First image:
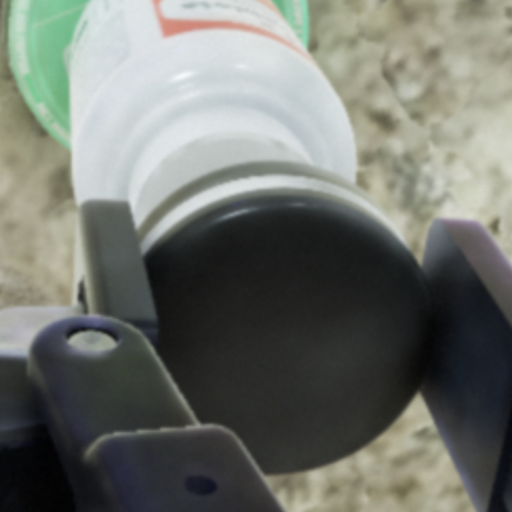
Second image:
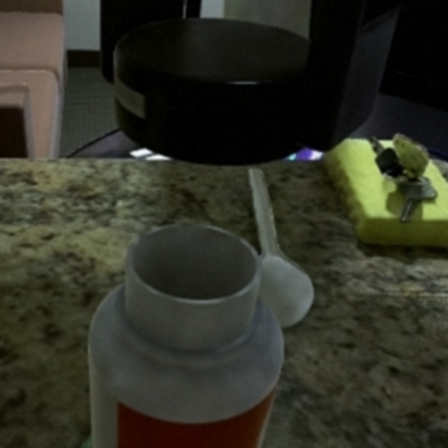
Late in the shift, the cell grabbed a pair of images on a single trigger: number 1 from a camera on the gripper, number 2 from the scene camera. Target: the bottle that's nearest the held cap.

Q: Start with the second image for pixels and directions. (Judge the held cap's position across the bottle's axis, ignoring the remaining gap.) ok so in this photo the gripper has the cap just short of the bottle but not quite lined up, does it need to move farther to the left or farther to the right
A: farther to the left
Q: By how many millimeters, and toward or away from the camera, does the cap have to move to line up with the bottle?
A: 2.9 mm toward the camera.
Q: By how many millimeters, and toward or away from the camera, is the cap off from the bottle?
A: 2.9 mm away from the camera.
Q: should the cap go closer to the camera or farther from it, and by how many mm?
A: closer to the camera, 2.9 mm
